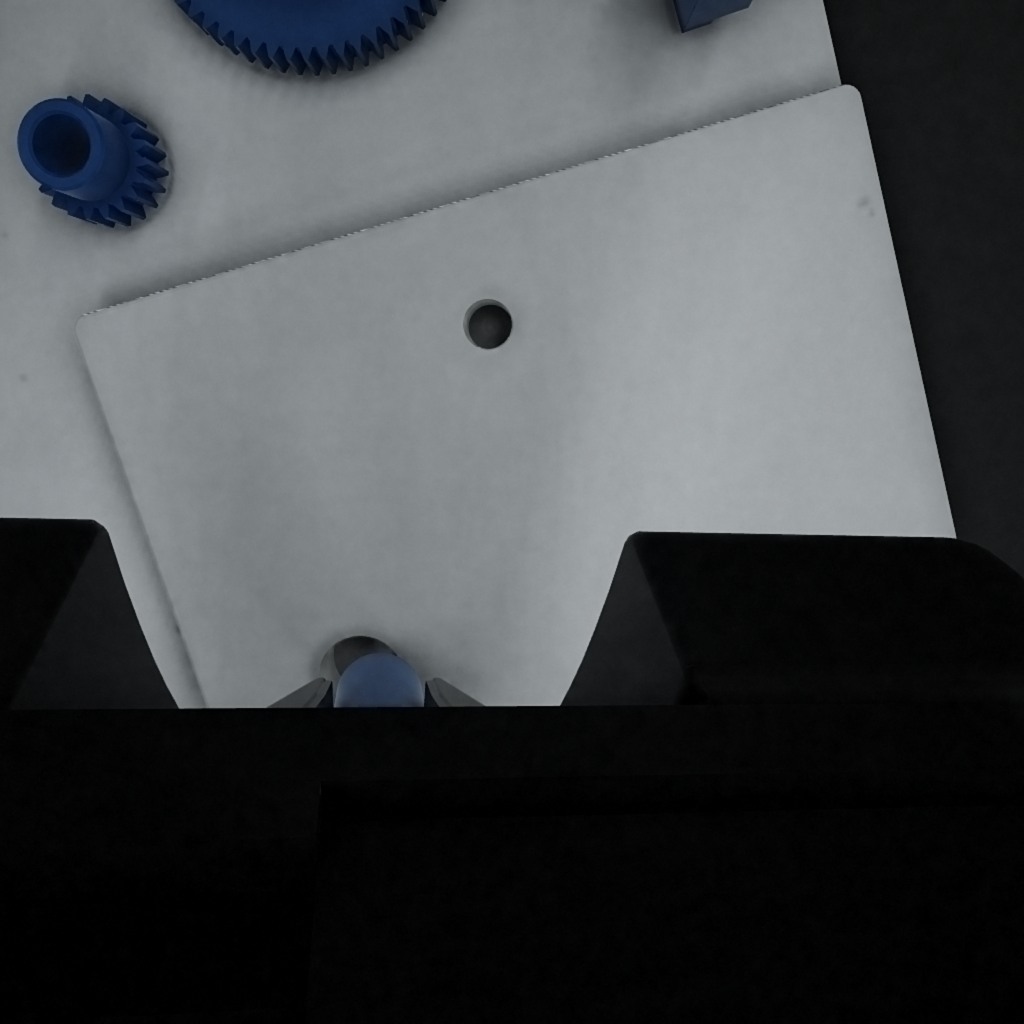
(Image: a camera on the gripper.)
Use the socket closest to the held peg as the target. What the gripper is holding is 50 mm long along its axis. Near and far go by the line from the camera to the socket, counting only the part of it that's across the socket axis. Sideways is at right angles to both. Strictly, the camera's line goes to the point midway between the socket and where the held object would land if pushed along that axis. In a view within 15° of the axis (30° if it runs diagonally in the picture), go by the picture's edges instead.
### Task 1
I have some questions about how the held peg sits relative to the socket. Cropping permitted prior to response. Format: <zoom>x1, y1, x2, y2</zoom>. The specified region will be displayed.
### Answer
<zoom>260, 540, 500, 780</zoom>
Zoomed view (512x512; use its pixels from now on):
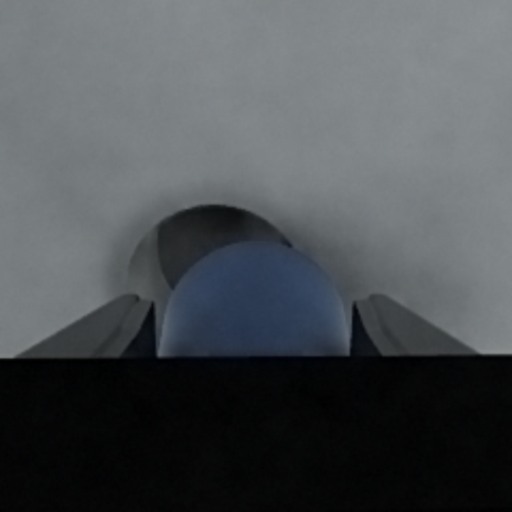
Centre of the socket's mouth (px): [215, 293]
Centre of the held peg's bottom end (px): [255, 328]
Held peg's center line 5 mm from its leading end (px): [254, 343]
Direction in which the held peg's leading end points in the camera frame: [-0.13, -0.07, 0.99]
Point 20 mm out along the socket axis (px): [171, 374]
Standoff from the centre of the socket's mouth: 8.4 mm
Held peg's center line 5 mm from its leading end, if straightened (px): [245, 348]
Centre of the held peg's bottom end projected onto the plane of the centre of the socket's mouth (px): [269, 296]

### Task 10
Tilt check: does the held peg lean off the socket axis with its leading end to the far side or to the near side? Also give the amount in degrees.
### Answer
8° to the far side

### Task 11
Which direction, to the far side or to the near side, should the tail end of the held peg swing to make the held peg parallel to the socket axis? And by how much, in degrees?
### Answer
8° to the far side

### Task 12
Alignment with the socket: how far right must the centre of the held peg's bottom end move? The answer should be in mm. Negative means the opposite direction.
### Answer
-4.6

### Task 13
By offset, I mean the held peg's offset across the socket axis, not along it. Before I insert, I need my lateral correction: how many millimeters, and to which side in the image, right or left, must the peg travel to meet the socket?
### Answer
4.6 mm, left

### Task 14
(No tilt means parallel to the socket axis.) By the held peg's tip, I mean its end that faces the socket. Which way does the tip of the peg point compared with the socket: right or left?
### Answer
Left
